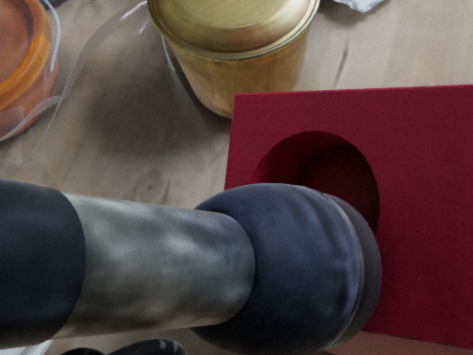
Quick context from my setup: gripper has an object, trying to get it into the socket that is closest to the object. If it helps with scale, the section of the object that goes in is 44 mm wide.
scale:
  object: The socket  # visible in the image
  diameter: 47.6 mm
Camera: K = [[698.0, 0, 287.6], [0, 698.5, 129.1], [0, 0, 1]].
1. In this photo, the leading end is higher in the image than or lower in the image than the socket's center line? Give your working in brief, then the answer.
Leading end at x=313, y=270, socket at x=307, y=208
Gap along the axis ≈ 11.9 mm
Pushed straight in, it lands at x=333, y=270
Its miss has a component of 59.1 px toward the bottom of the picture
Scale that way ≈ 3.4 px/mm
Offset = 59.1 / 3.4 = 17.4 mm
Final answer: Lower
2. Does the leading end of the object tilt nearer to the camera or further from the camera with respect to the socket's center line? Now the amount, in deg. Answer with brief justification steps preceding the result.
If it were straight, the object would be seen about 30° from end-on
It's seen about 30° from end-on
Its rear end leans 30 - 30 = 0°
Final answer: 0°
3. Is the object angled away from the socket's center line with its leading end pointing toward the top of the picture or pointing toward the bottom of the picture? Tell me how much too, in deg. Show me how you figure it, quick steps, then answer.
Leading end at x=313, y=270
50 mm back along its center line: x=198, y=267
If it were straight, that would be at x=198, y=265
The difference has a component of 1.9 px toward the bottom of the picture
At about 4.68 px/mm, that's 1.9 / 4.68 = 0.4 mm
Its rear end leans asin(0.4 / 50) = 0° that way
Final answer: 0°
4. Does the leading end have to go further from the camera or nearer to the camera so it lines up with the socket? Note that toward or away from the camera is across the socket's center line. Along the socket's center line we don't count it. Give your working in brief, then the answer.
Leading end at x=313, y=270, socket at x=307, y=208
Gap along the axis ≈ 11.9 mm
Pushed straight in, it lands at x=333, y=270
Its miss has a component of 31.9 px nearer to the camera
Scale that way ≈ 2.92 px/mm
Offset = 31.9 / 2.92 = 10.9 mm
Final answer: Further
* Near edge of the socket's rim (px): x=379, y=214
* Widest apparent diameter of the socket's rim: 157 px
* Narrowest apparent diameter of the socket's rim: 134 px
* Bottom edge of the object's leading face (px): x=305, y=349
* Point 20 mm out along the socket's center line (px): x=271, y=201
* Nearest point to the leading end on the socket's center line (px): x=287, y=204
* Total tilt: 0°
